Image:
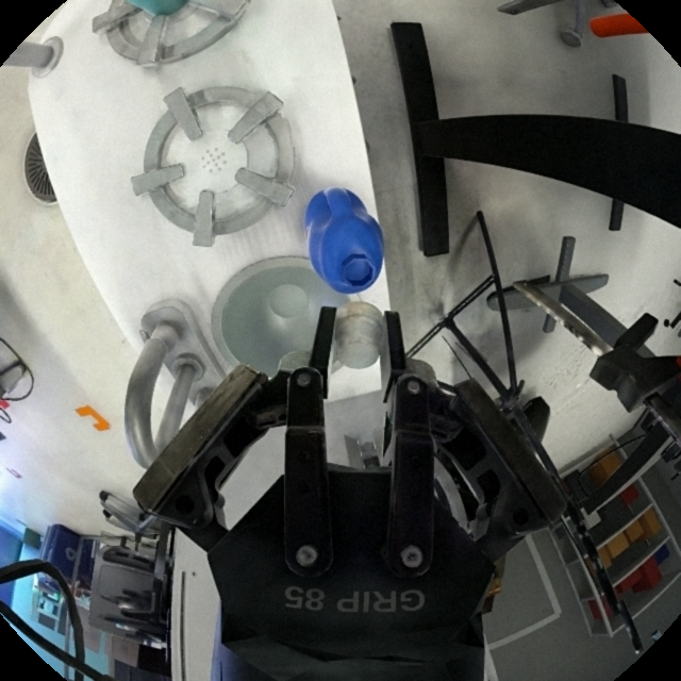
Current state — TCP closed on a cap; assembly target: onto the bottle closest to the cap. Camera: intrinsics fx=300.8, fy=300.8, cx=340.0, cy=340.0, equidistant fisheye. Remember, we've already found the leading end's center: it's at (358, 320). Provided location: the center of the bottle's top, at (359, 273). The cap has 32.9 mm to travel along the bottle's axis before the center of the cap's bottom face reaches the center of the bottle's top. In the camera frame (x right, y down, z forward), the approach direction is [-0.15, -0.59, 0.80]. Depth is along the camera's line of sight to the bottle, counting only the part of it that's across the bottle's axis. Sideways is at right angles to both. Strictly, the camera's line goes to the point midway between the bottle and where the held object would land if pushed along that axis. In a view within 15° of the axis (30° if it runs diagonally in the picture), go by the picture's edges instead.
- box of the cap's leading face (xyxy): [333, 300, 383, 338]
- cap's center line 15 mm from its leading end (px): (357, 342)
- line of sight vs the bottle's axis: 26.4°
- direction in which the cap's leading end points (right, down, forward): [0.07, -0.70, 0.71]
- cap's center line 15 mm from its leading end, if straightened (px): (364, 338)
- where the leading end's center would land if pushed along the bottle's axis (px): (347, 290)
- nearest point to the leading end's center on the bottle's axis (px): (373, 301)
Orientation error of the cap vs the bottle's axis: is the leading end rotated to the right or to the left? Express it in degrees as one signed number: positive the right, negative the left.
14.4
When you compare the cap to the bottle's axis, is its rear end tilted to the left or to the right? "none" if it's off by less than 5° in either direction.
left
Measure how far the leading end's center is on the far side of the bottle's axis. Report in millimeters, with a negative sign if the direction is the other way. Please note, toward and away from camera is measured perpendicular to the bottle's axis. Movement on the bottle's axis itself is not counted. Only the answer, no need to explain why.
7.1
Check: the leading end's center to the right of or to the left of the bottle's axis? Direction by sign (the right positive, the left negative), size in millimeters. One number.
-10.2
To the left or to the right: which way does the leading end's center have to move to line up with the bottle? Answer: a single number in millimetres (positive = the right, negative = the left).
10.2
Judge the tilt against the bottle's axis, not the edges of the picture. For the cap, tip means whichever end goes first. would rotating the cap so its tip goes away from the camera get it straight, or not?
yes
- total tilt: 14.8°
